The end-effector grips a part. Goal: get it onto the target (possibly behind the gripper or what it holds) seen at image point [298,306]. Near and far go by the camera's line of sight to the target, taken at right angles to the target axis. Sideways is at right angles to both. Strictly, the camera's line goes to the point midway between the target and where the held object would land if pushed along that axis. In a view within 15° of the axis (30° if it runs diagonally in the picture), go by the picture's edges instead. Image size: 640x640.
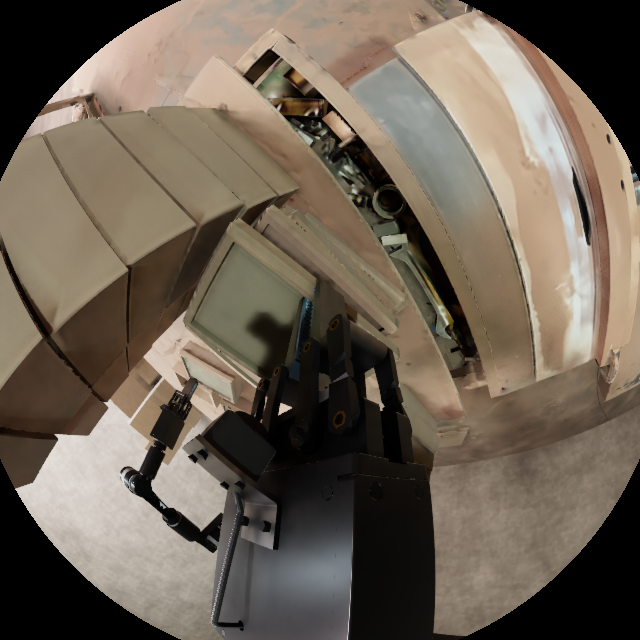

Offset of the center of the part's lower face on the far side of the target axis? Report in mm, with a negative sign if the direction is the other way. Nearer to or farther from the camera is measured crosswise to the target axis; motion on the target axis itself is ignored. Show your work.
Leading end at (282, 331), target at (298, 306)
Gap along the axis ≈ 46.2 mm
Pushed straight on, it lands at (301, 303)
Its miss has a component of 3.7 px to the near side
Scale that way ≈ 0.67 px/mm
Offset = 3.7 / 0.67 = 5.5 mm
Final answer: -5.5
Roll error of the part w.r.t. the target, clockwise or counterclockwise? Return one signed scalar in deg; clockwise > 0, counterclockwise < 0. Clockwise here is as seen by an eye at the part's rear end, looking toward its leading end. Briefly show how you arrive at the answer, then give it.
Across its leading end, its midline runs from (206, 274) to (350, 379)
Matched to the target, that would run from (206, 274) to (350, 379)
So it's rolled about 0°
Final answer: 0
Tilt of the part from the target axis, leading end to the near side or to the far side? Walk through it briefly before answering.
If it were straight, the part would be seen about 51° from end-on
It's seen about 44° from end-on
Its rear end leans 51 - 44 = 7° to the near side, so its leading end points to the far side
Final answer: Far side
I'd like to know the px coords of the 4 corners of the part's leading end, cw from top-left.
(238, 217), (399, 349), (313, 400), (188, 314)
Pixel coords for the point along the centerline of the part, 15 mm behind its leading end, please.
(278, 342)
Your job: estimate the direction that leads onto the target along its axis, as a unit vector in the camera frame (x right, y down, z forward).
[0.32, -0.62, 0.72]
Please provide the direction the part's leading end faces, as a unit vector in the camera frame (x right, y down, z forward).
[0.17, -0.60, 0.79]
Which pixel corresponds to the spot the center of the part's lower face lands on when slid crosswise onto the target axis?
(280, 334)
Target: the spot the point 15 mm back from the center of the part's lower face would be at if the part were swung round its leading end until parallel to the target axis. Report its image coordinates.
(275, 342)
